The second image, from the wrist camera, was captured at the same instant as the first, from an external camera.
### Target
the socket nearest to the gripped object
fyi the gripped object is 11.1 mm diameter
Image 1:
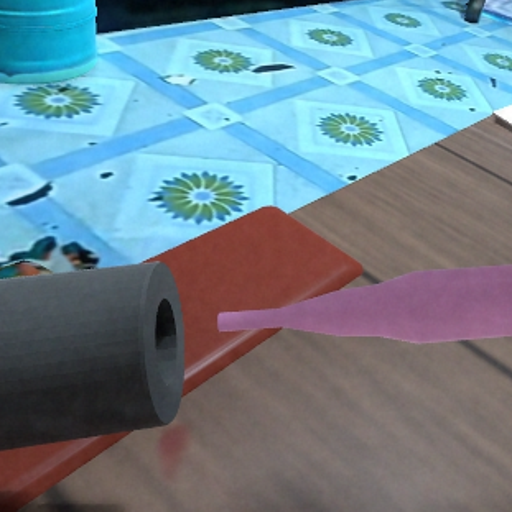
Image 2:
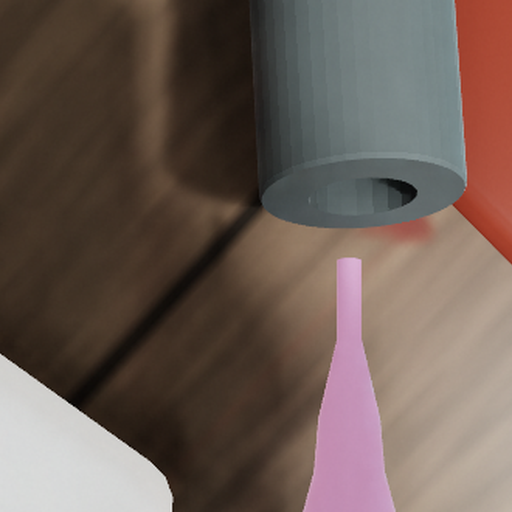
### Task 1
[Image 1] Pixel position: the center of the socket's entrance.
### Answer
(166, 340)
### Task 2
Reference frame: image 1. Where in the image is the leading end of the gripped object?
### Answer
(219, 322)
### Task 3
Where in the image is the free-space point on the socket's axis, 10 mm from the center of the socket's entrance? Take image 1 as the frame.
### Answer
(232, 331)
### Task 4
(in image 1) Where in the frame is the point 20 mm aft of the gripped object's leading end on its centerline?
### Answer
(352, 311)
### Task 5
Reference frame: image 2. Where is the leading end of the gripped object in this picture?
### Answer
(349, 260)
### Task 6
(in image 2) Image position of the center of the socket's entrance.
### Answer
(362, 197)
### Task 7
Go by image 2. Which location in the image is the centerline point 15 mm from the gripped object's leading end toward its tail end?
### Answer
(349, 391)
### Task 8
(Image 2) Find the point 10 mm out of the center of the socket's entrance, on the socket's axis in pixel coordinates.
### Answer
(367, 279)
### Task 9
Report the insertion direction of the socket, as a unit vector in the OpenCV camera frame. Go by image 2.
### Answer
[-0.06, -1.00, 0.07]
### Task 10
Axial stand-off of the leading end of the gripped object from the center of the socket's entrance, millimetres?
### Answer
8.9 mm
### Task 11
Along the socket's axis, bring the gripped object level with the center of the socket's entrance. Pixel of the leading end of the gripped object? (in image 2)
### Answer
(344, 184)
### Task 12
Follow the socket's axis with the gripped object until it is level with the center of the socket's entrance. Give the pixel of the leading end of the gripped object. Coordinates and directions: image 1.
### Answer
(157, 330)
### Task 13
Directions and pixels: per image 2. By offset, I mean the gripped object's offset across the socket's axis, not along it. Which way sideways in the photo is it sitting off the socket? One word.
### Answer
left
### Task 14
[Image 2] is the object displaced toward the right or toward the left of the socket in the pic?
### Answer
toward the left
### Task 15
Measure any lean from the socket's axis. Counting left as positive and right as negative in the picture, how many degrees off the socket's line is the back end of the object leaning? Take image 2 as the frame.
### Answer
3°
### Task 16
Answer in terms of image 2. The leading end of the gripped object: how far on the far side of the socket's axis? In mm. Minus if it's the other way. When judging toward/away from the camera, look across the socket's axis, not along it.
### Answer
-4.8
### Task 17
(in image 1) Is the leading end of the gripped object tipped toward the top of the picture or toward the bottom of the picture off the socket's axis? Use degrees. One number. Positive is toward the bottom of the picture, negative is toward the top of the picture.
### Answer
-3
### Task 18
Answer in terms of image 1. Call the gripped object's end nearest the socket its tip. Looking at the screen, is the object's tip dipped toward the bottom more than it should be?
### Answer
No
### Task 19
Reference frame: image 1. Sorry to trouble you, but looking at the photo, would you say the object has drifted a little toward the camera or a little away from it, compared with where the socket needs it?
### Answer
toward
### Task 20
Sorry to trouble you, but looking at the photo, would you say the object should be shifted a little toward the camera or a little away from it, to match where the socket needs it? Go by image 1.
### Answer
away
